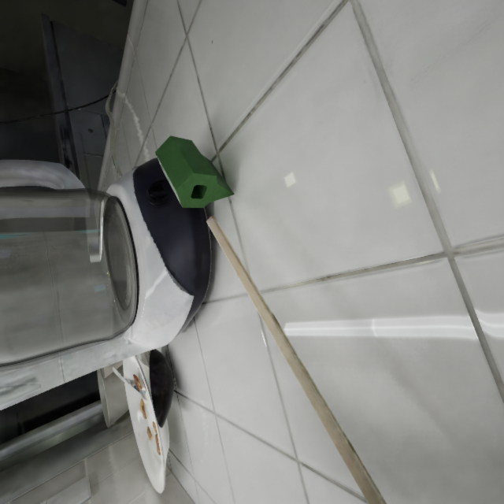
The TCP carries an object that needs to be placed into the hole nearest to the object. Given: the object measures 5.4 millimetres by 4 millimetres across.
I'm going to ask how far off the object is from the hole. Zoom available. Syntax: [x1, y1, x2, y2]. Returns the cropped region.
[150, 160, 250, 260]
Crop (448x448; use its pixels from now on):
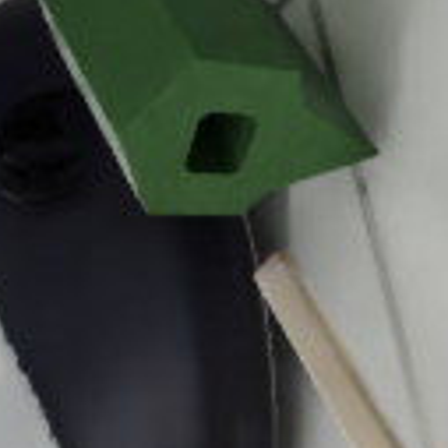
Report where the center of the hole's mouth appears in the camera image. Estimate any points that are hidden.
[221, 144]
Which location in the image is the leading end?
[274, 267]
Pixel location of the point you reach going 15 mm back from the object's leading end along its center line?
[321, 348]
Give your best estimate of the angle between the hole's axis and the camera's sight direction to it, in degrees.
45
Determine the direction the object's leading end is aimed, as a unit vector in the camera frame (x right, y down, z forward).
[-0.48, -0.75, 0.46]
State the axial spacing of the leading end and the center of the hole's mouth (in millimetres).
25.5
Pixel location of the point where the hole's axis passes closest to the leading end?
[294, 264]
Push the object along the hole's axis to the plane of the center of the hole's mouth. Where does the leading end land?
[202, 146]
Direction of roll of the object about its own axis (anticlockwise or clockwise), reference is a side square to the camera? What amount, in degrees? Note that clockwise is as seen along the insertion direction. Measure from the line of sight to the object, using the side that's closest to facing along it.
Unclear from this view: probably between 2° anticlockwise and 32° anticlockwise. A closer look or another angle would help.
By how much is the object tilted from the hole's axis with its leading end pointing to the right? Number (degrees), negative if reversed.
0
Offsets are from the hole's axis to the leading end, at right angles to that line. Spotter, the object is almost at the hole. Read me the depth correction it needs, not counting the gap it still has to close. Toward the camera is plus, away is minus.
-1.5 mm
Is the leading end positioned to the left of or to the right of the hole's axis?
Left
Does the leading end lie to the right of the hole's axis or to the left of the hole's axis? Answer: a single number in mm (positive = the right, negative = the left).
-2.5
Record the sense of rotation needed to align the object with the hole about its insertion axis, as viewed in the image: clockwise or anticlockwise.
anticlockwise
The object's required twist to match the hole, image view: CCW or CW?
CCW
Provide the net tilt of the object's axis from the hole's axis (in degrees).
1
